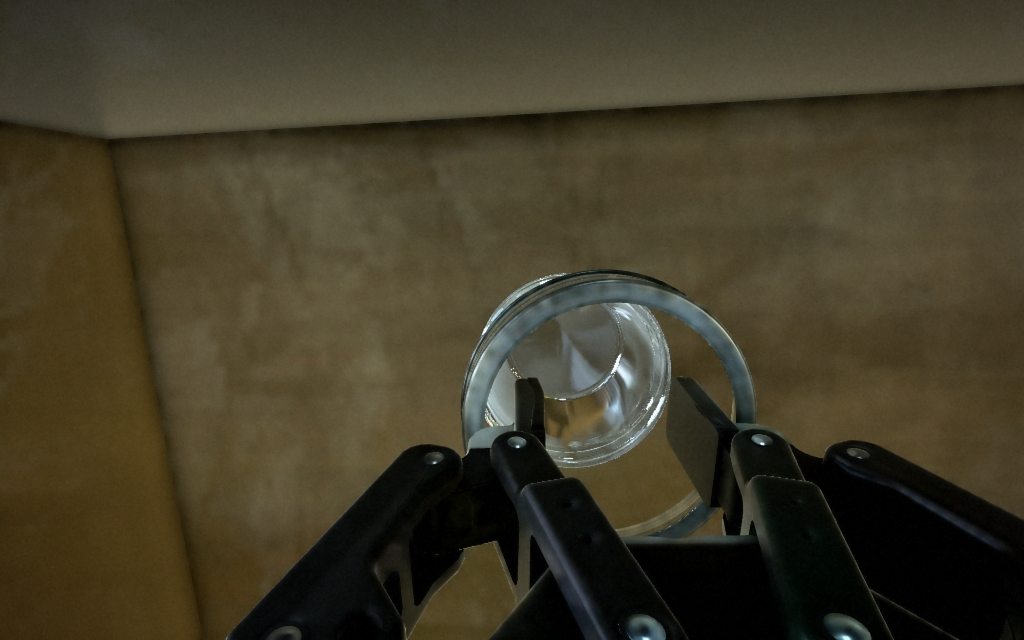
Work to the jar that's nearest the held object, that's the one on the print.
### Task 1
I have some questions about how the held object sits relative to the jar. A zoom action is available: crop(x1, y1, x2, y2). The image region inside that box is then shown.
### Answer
crop(320, 160, 800, 640)
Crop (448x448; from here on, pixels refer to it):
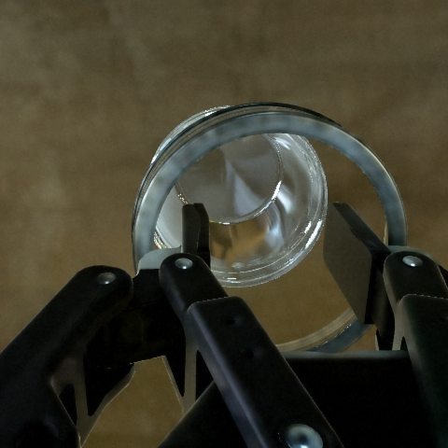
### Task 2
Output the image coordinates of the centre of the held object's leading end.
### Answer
(261, 231)
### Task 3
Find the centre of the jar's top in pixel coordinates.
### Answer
(236, 204)
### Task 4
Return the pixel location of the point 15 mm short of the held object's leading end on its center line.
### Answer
(270, 247)
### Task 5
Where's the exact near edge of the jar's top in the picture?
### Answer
(208, 118)
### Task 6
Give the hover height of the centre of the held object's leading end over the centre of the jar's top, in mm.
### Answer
57 mm
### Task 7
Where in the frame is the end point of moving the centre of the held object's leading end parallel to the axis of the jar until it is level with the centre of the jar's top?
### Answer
(244, 185)
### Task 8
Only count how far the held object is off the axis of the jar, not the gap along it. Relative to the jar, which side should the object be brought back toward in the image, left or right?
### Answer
Left
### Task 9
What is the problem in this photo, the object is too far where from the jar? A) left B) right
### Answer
B
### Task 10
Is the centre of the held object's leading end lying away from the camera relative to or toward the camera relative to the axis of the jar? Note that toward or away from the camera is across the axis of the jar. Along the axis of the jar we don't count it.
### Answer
toward
